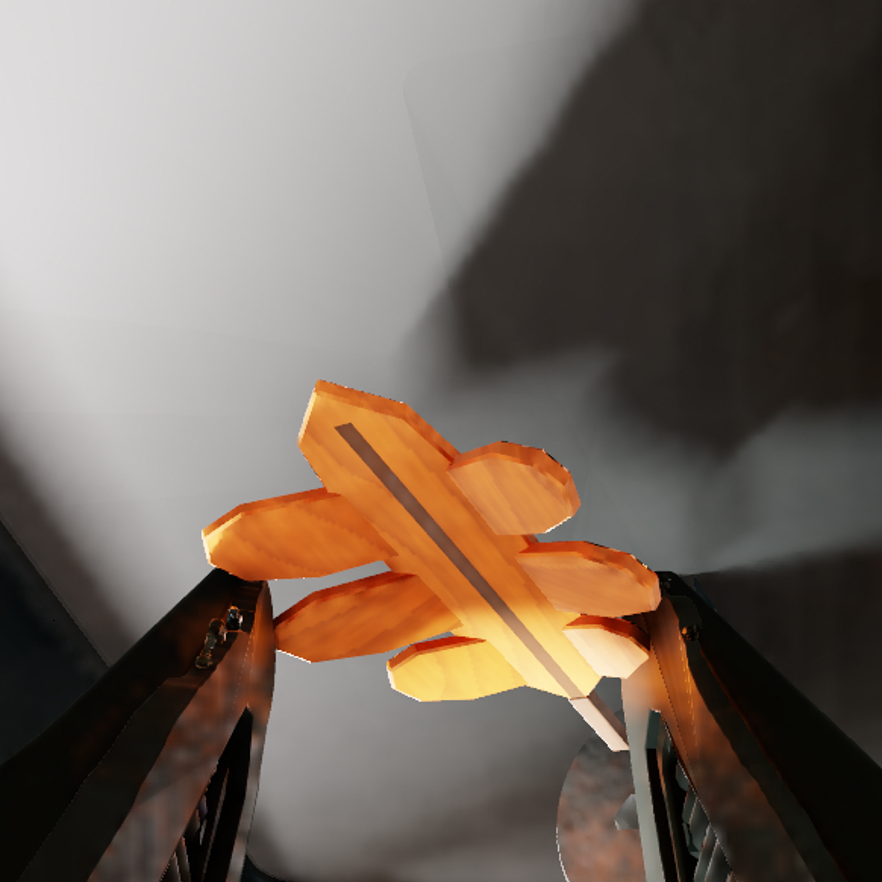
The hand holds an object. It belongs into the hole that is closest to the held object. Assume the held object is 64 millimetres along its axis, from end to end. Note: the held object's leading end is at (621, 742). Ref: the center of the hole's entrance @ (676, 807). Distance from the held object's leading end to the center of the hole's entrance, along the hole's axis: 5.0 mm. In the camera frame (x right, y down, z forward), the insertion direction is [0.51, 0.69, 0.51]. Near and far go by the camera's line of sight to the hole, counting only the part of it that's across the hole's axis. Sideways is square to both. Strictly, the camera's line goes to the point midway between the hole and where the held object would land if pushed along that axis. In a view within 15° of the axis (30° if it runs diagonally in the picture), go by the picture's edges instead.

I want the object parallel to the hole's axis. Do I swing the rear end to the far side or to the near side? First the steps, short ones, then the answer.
If it were straight, the object would be seen about 36° from end-on
It's seen about 30° from end-on
Its rear end leans 36 - 30 = 6° to the near side, so its leading end points to the far side
Answer: Far side
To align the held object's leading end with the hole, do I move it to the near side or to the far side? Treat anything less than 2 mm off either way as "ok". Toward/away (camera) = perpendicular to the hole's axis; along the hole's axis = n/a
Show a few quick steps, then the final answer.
Leading end at (621, 742), hole at (676, 807)
Gap along the axis ≈ 5.0 mm
Pushed straight in, it lands at (639, 764)
Its miss has a component of 56.6 px to the far side
Scale that way ≈ 8.14 px/mm
Offset = 56.6 / 8.14 = 7.0 mm
Answer: Near side
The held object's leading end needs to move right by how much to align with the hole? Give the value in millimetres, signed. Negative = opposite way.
0.1
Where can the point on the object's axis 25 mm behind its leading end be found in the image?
(531, 637)
